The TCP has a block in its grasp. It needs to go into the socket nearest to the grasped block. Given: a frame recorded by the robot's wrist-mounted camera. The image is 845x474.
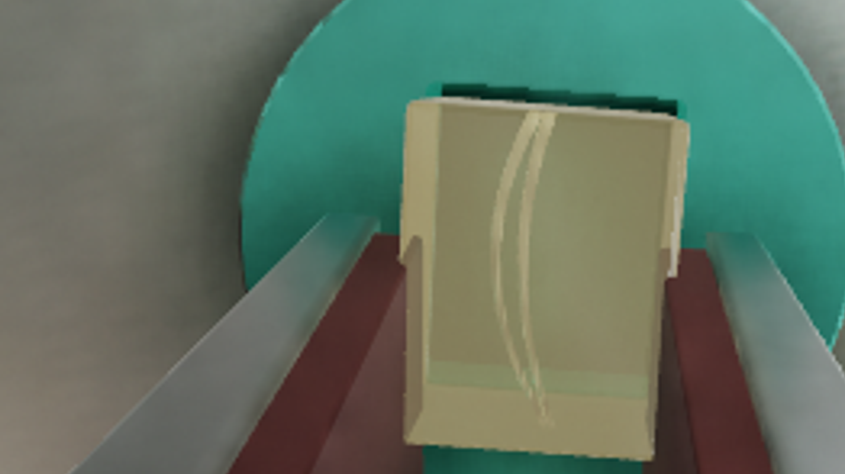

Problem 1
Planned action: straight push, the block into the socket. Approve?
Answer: Yes. It's lined up and straight, so push it straight in.
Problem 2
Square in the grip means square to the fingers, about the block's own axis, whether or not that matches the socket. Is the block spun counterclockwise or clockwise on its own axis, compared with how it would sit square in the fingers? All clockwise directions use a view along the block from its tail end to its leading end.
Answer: Clockwise
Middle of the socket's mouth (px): (546,248)
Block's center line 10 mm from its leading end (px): (539,275)
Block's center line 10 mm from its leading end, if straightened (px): (539,278)
